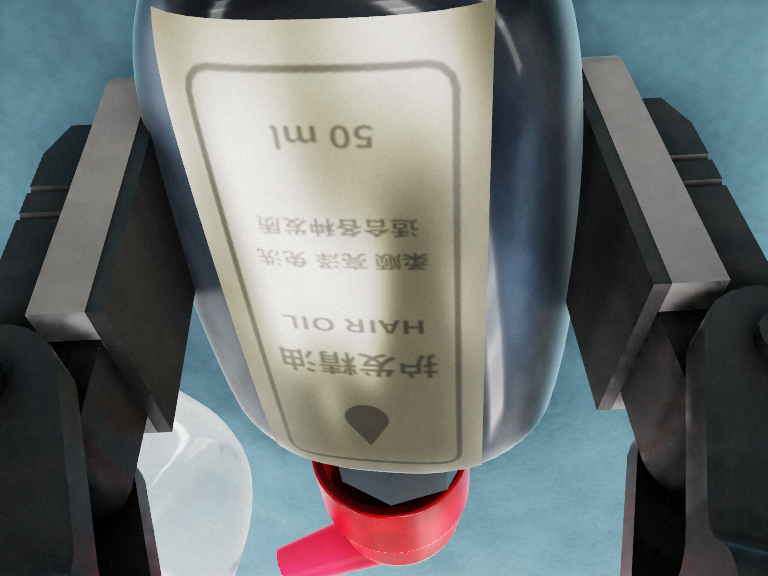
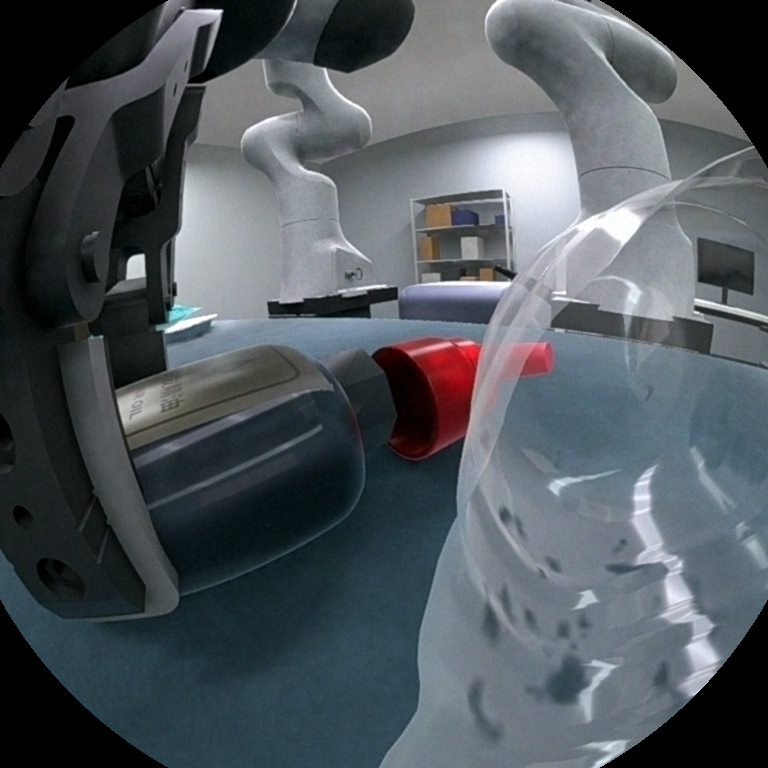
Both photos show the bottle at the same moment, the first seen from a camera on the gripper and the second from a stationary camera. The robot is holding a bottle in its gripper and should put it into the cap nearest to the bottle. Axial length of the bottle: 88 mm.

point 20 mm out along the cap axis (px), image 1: (380, 383)
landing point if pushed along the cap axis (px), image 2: (388, 387)
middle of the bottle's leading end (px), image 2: (364, 395)
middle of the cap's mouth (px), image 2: (396, 405)
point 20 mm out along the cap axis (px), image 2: (329, 429)
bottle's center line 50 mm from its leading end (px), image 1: (376, 229)
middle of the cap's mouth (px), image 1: (389, 442)
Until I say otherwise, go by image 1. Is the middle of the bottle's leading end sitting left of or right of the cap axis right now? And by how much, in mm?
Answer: right, 2.1 mm
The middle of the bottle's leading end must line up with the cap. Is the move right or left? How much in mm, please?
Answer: left, 2.1 mm
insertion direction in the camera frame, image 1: [0.09, 0.68, 0.72]
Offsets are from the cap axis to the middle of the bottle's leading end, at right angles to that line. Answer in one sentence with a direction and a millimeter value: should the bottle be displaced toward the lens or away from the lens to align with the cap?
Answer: It should be displaced 4.7 mm away from the lens.
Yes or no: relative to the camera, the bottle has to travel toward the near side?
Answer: No
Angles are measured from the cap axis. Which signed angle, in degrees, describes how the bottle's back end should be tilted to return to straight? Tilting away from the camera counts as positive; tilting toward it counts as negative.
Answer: -3°
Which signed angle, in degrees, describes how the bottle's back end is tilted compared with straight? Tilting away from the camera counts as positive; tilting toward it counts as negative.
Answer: +3°
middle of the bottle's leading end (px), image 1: (400, 440)
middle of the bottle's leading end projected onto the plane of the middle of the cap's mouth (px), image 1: (403, 461)
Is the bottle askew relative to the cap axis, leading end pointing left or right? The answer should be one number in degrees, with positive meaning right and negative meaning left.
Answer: -1
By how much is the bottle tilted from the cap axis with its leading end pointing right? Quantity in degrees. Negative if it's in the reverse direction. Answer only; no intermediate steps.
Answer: -1
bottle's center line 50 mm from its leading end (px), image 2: (168, 469)
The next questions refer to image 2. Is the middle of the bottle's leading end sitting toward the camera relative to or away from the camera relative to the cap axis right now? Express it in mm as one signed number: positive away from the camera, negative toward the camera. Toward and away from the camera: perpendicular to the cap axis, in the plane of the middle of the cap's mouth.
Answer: 0.5
